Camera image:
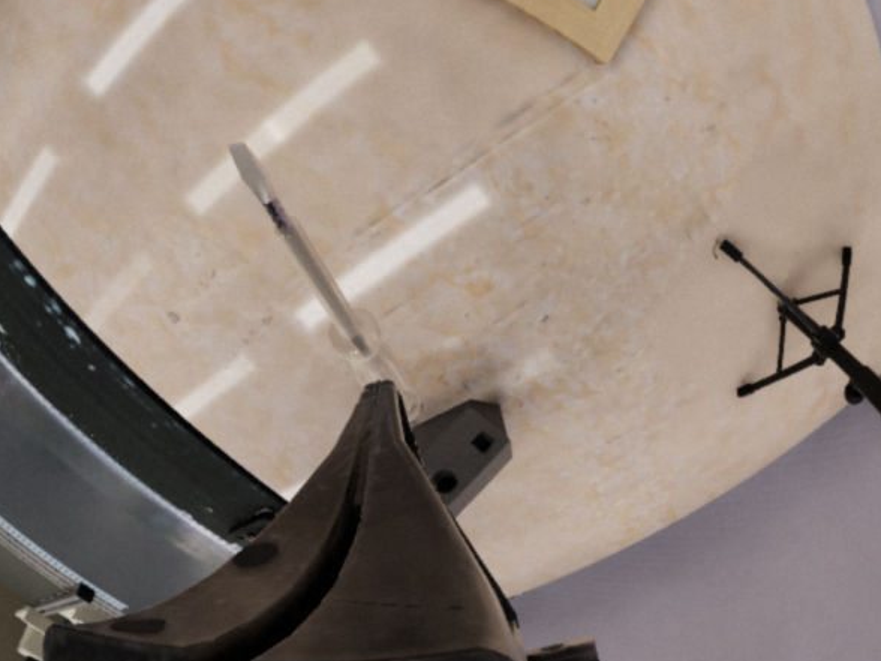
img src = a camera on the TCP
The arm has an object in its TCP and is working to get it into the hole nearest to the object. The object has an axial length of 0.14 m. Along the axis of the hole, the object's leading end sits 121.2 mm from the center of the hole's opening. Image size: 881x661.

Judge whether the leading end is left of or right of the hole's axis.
right
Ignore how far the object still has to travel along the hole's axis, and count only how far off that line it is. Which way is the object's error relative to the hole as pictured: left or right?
Right
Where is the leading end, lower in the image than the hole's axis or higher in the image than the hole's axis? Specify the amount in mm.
0 mm
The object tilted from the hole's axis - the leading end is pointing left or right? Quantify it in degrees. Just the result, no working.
left, 2°
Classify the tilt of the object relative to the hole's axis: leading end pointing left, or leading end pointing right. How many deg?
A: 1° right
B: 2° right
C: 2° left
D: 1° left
C
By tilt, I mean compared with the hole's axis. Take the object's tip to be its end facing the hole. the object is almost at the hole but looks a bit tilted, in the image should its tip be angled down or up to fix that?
its tip should be angled down.
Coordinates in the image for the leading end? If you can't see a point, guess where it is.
(405, 411)
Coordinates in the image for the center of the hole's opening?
(444, 481)
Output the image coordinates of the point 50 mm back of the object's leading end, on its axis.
(374, 364)
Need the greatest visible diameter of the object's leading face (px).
31 px
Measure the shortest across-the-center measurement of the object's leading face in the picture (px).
29 px
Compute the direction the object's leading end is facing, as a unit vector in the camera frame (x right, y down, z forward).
[0.19, 0.47, 0.86]
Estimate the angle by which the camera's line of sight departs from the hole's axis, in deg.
16°
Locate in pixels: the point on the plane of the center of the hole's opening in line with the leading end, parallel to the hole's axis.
(450, 480)
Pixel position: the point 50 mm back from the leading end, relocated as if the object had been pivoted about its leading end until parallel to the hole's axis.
(368, 352)
